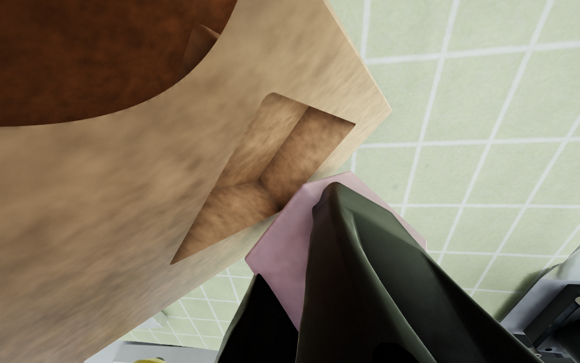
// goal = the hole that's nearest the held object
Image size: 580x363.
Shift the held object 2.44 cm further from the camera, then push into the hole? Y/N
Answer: No. That move goes the wrong way. Tilt the held object's rear end 3° further from the camera, pivoting on its leading end. Move the held object 2.44 cm nearer to the camera. Then guide it straight in.
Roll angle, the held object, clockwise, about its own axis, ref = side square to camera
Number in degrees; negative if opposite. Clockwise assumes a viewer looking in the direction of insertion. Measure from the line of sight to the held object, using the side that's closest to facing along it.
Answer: -33
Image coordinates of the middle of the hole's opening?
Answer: (278, 183)
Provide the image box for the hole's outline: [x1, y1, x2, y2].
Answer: [168, 90, 356, 266]
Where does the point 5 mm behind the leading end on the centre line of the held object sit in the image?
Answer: (311, 221)
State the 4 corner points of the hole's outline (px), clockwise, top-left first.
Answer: (268, 90), (356, 124), (281, 211), (168, 266)
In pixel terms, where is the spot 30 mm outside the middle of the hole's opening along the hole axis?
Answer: (376, 294)
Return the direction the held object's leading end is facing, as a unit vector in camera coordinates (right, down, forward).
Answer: [-0.64, -0.69, 0.33]
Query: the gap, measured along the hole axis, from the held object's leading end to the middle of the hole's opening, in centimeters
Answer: 0.49
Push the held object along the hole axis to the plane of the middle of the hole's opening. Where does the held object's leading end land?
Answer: (291, 199)
